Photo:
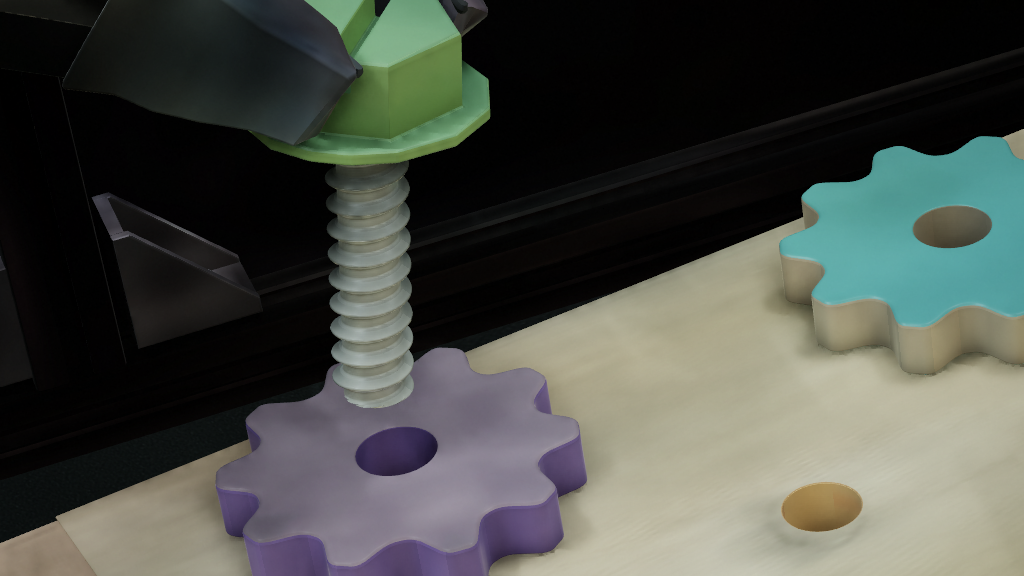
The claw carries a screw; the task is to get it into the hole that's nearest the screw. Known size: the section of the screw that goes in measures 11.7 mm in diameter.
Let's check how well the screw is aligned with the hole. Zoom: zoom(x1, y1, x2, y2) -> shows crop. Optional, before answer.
zoom(110, 70, 600, 560)
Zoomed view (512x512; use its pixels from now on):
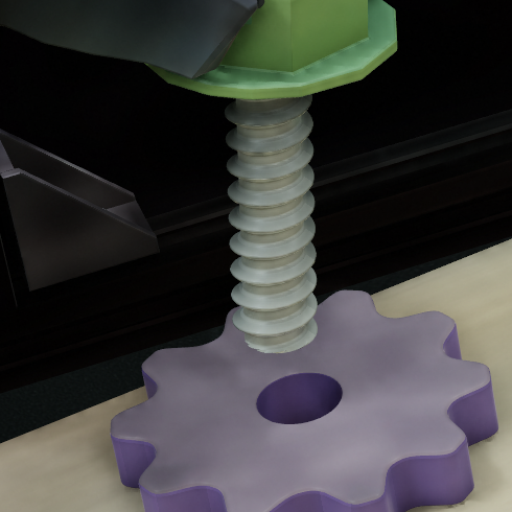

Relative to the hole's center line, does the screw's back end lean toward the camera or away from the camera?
Away

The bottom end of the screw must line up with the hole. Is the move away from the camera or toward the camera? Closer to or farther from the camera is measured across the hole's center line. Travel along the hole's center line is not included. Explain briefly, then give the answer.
Lower end at [279, 335], hole at [299, 397]
Gap along the axis ≈ 10.0 mm
Pushed straight in, it lands at [290, 393]
Its miss has a component of 5.2 px away from the camera
Scale that way ≈ 4.13 px/mm
Offset = 5.2 / 4.13 = 1.3 mm
Answer: Toward

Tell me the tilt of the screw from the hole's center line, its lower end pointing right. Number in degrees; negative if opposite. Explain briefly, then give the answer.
Lower end at [279, 335]
30 mm back along its center line: [273, 142]
If it were straight, that would be at [242, 151]
The difference has a component of 31.9 px right
At about 7.51 px/mm, that's 31.9 / 7.51 = 4.2 mm
Its back end leans asin(4.2 / 30) = 8° that way, so its lower end points left
Answer: -8

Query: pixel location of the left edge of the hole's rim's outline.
[256, 406]

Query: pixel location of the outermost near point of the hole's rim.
[304, 422]

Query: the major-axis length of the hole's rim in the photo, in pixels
87

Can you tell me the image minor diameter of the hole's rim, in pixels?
50

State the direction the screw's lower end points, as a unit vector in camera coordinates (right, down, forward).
[0.01, 0.87, 0.49]

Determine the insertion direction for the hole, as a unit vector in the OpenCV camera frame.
[0.14, 0.83, 0.54]

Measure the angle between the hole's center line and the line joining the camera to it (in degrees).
55
